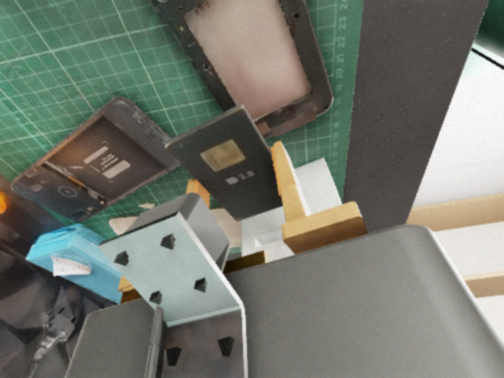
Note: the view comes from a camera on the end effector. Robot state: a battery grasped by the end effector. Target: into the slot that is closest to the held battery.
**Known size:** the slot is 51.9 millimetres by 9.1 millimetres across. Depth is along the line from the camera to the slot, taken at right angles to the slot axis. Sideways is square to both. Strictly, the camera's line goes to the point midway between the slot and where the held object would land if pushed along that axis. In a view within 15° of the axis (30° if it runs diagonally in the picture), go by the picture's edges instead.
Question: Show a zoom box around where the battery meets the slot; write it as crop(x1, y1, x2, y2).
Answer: crop(140, 60, 360, 280)
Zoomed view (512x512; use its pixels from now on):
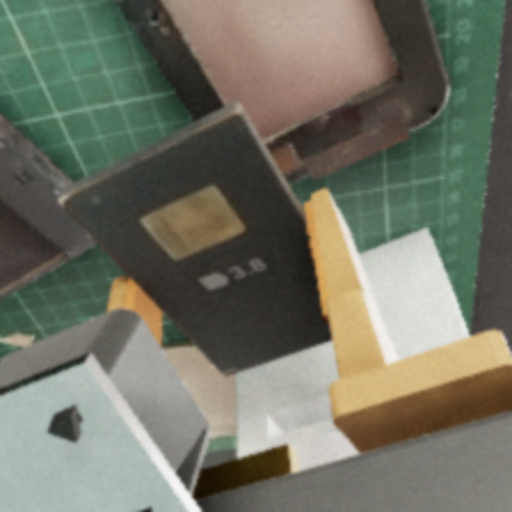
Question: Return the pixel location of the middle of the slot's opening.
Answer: [338, 403]
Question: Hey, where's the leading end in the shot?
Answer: [294, 349]
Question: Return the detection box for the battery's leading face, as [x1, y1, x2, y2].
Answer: [224, 318, 370, 378]
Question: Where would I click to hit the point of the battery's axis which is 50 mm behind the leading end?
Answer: [206, 235]
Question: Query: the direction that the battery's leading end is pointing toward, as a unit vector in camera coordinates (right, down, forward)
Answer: [0.46, 0.60, 0.66]
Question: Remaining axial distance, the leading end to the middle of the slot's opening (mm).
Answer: 30.8 mm
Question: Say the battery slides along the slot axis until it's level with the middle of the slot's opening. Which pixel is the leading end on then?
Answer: [332, 400]
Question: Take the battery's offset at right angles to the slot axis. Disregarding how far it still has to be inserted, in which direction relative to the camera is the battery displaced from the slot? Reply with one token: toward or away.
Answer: away
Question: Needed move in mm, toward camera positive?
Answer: 2.5 mm
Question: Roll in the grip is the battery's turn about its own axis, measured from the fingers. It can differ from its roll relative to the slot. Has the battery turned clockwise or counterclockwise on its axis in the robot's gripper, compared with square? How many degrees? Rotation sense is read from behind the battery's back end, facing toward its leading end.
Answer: Clockwise, 1.3 degrees
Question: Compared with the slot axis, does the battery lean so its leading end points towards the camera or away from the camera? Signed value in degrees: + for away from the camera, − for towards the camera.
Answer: -0.4
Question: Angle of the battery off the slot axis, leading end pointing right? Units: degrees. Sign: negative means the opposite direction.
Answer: 0.4
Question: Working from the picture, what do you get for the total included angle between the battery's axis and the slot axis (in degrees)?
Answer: 0.5 degrees
